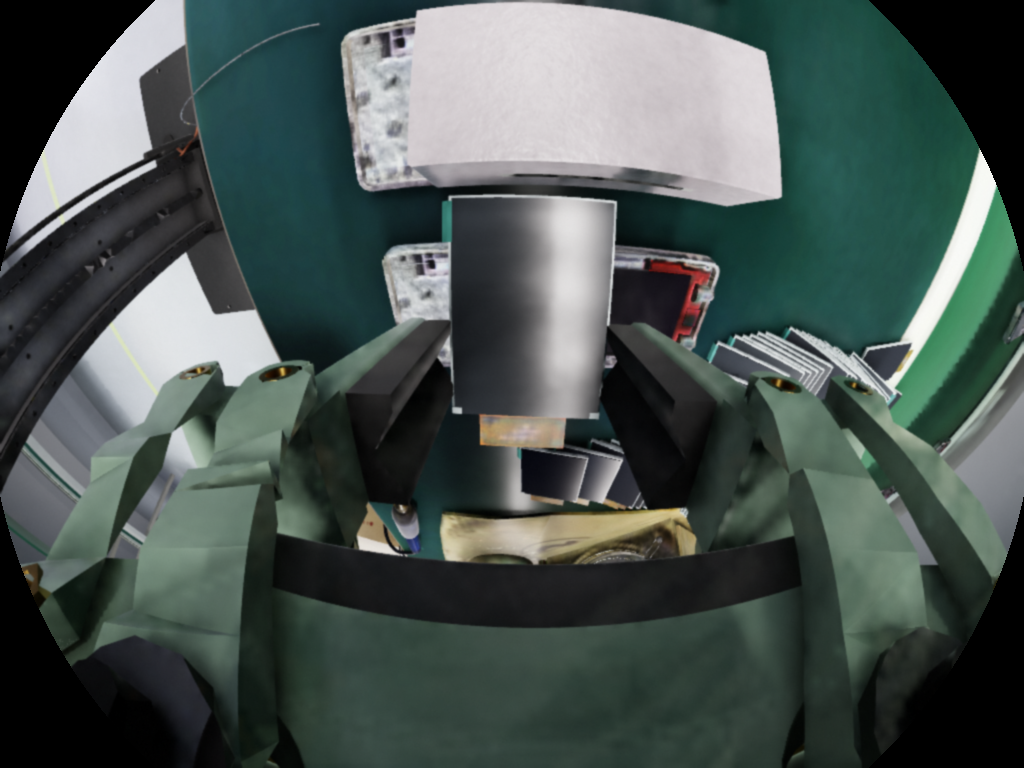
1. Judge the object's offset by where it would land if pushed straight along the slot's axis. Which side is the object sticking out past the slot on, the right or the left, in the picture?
left
